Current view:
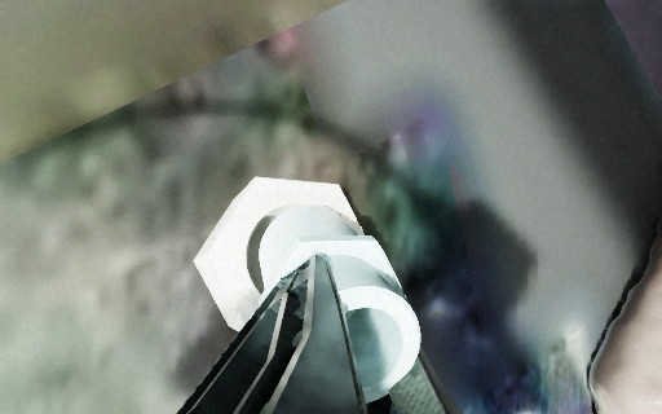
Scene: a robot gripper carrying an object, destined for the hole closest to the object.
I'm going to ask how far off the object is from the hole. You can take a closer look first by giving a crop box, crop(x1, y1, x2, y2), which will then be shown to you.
crop(140, 50, 490, 400)
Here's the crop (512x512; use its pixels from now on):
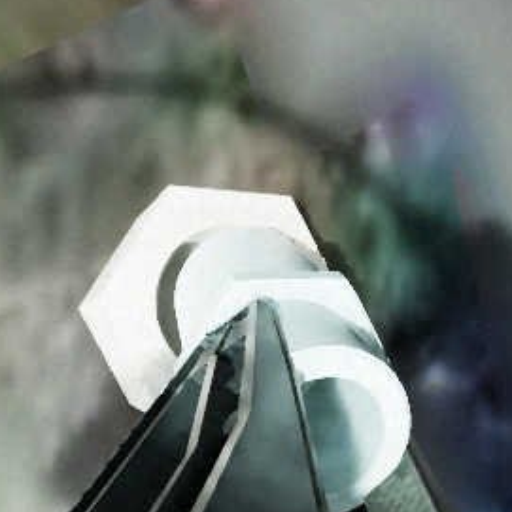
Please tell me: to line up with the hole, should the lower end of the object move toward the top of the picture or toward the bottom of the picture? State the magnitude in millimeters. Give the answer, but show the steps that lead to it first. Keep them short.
Leading end at (245, 295), hole at (231, 301)
Gap along the axis ≈ 8.7 mm
Pushed straight in, it lands at (233, 298)
Its miss has a component of 2.9 px toward the top of the picture
Scale that way ≈ 4.3 px/mm
Offset = 2.9 / 4.3 = 0.7 mm
=> 0.7 mm down
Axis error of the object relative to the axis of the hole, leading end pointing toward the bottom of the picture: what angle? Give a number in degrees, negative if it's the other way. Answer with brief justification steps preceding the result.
Leading end at (245, 295)
50 mm back along its center line: (302, 400)
If it were straight, that would be at (354, 274)
The difference has a component of 113.7 px toward the bottom of the picture
At about 6.83 px/mm, that's 113.7 / 6.83 = 16.6 mm
Its back end leans asin(16.6 / 50) = 19° that way, so its leading end points toward the top of the picture
=> -19
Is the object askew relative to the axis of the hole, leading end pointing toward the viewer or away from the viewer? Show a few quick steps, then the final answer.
Leading end at (245, 295)
50 mm back along its center line: (302, 400)
If it were straight, that would be at (354, 274)
The difference has a component of 63.0 px toward the viewer
At about 6.05 px/mm, that's 63.0 / 6.05 = 10.4 mm
Its back end leans asin(10.4 / 50) = 12° that way, so its leading end points away from the viewer
=> away
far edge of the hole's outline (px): (300, 288)
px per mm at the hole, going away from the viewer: 4.1
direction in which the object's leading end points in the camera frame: [-0.22, -0.21, 0.95]
